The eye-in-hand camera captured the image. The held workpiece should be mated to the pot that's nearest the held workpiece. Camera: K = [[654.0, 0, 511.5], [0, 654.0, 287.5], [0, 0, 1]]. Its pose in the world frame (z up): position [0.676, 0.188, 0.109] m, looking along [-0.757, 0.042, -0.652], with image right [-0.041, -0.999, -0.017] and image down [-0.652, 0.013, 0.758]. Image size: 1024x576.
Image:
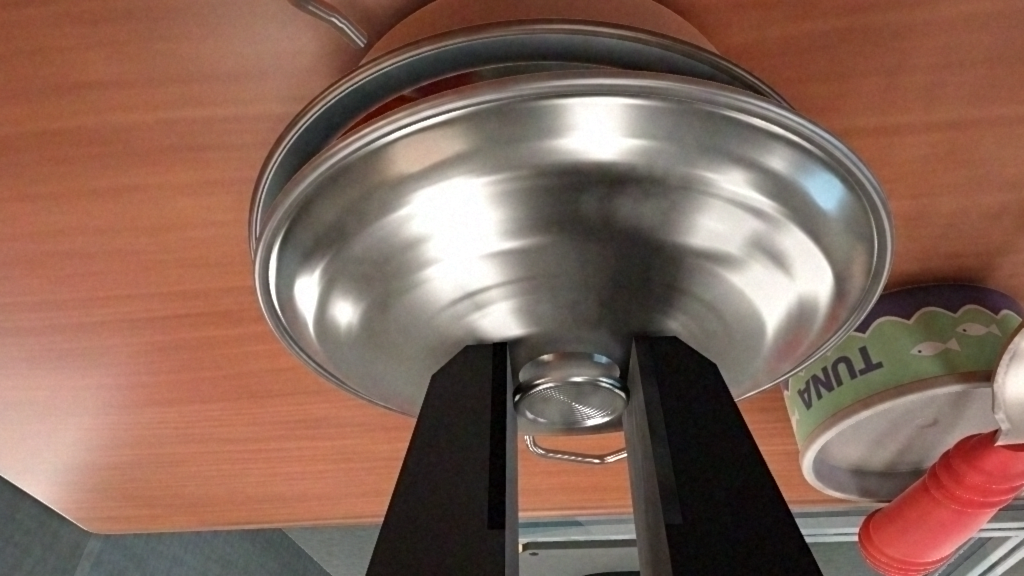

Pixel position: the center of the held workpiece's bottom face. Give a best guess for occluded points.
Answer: (564,307)
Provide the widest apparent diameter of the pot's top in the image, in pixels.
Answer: 598
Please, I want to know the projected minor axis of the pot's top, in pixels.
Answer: 405
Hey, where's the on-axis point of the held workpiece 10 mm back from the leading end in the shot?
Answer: (568,362)
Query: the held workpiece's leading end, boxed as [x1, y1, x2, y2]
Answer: [260, 61, 882, 421]
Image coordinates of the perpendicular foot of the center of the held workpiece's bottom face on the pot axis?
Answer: (541,328)
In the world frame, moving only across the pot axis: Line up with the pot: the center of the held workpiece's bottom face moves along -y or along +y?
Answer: +y
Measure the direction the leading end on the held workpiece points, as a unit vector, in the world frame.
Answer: [0.11, 0.02, -0.99]
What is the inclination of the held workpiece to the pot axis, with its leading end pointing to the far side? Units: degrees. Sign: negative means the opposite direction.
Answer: -7
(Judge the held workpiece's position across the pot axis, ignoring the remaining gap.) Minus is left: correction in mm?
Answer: -3.9 mm
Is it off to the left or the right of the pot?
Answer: right
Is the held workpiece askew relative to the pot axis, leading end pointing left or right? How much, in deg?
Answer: 1° left
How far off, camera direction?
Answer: 5.4 mm too close to the camera.
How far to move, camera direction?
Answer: 5.4 mm away from the camera.
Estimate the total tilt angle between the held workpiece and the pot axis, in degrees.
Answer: 7
